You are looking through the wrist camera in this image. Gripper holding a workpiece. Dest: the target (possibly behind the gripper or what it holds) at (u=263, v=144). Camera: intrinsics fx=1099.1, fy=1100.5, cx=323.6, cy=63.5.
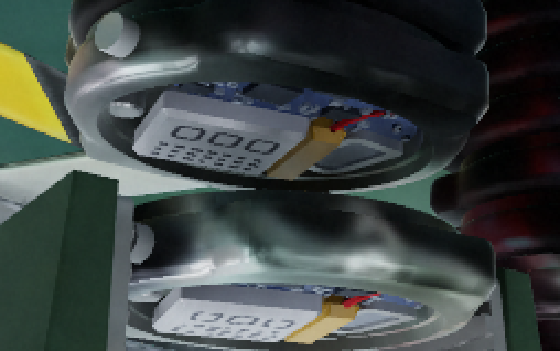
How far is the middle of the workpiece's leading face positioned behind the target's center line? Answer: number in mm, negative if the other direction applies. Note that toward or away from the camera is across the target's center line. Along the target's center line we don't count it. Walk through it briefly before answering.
Leading end at (285, 241), target at (263, 144)
Gap along the axis ≈ 8.2 mm
Pushed straight on, it lands at (290, 174)
Its miss has a component of 27.6 px away from the viewer
Scale that way ≈ 2.53 px/mm
Offset = 27.6 / 2.53 = 10.9 mm
=> 10.9
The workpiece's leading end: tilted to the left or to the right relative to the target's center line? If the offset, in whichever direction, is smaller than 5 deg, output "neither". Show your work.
Leading end at (285, 241)
10 mm back along its center line: (281, 326)
If it were straight, that would be at (277, 326)
The difference has a component of 4.2 px to the right
At about 8.68 px/mm, that's 4.2 / 8.68 = 0.5 mm
Its rear end leans asin(0.5 / 10) = 3° that way, so its leading end points to the left
=> neither
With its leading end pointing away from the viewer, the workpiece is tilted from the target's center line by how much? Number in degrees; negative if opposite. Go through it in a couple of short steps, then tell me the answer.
If it were straight, the workpiece would be seen about 77° from end-on
It's seen about 74° from end-on
Its rear end leans 77 - 74 = 3° toward the viewer, so its leading end points away from the viewer
=> 3
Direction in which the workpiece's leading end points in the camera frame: [0.02, -0.91, 0.42]
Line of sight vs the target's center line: 72 deg
